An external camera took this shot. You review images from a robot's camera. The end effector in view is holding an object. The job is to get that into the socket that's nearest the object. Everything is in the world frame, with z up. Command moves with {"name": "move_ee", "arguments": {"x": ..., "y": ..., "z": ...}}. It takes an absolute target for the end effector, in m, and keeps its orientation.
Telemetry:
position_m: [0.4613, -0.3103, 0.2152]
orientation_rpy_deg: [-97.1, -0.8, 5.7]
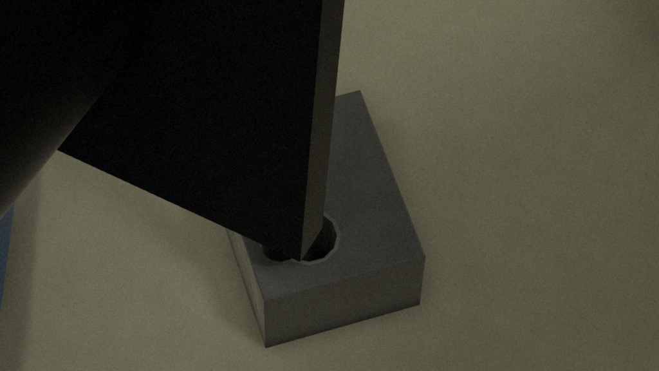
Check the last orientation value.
[-97.1, -0.8, 5.7]
